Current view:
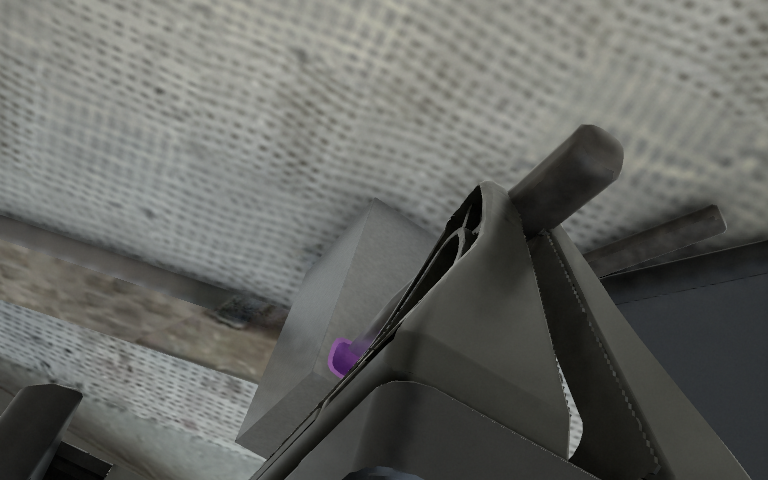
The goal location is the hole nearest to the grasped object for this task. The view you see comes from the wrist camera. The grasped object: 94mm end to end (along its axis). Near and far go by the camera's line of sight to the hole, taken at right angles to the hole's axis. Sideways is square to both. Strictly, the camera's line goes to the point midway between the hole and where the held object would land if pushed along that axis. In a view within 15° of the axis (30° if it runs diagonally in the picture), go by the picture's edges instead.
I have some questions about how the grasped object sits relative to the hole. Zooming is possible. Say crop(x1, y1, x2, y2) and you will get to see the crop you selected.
crop(290, 300, 390, 400)
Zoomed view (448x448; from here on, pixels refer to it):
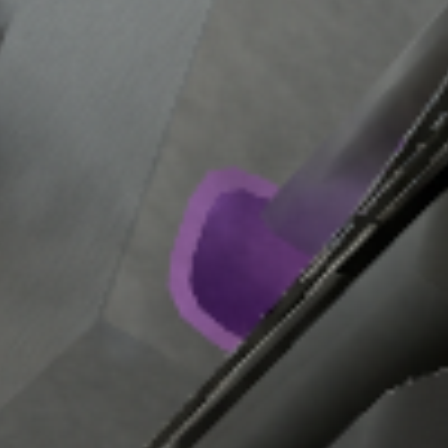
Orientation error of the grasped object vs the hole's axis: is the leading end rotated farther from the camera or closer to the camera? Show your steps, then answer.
If it were straight, the grasped object would be seen about 43° from end-on
It's seen about 31° from end-on
Its tail end leans 43 - 31 = 12° closer to the camera, so its leading end points farther from the camera
Answer: Farther
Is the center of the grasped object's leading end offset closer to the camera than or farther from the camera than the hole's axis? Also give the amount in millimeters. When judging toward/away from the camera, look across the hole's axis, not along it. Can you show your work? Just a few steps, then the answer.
Leading end at (314, 238), hole at (271, 278)
Gap along the axis ≈ 2.6 mm
Pushed straight in, it lands at (289, 259)
Its miss has a component of 26.1 px farther from the camera
Scale that way ≈ 13.23 px/mm
Offset = 26.1 / 13.23 = 2.0 mm
Answer: 2.0 mm farther
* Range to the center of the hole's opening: 19.6 cm
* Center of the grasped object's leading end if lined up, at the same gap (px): (295, 257)
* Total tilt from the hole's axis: 12°
